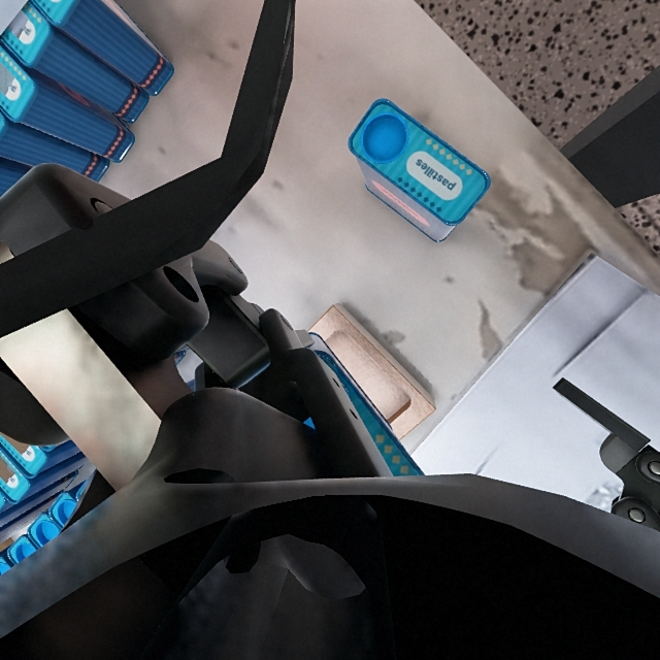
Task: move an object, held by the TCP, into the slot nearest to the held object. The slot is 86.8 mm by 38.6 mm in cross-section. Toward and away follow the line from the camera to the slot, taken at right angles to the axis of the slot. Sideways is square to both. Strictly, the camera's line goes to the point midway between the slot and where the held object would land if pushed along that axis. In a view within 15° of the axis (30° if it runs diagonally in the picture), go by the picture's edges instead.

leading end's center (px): (333, 398)
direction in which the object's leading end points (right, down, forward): [-0.07, -0.06, 1.00]
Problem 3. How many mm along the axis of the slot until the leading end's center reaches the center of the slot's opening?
Can't tell exactly at this size: probably 75 to 106 mm. A closer look would settle it.
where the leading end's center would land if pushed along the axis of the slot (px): (353, 365)
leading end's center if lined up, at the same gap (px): (343, 416)
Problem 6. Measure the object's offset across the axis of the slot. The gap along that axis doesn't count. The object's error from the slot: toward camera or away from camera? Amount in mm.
Toward camera, 7 mm.
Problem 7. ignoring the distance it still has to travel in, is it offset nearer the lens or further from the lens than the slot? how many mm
nearer the lens, 7 mm
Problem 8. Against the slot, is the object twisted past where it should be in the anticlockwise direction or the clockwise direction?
clockwise
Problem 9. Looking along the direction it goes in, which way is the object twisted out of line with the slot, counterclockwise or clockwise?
It's twisted 7° clockwise out of line.
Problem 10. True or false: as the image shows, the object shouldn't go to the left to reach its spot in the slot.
True
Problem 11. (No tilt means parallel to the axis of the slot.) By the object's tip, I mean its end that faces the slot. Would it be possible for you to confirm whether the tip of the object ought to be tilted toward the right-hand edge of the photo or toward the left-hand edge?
It ought to be tilted toward the right-hand edge.
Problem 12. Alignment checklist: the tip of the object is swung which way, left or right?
left
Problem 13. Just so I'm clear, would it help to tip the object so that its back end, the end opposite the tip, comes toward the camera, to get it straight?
No
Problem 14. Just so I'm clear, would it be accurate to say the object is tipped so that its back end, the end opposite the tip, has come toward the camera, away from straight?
Yes
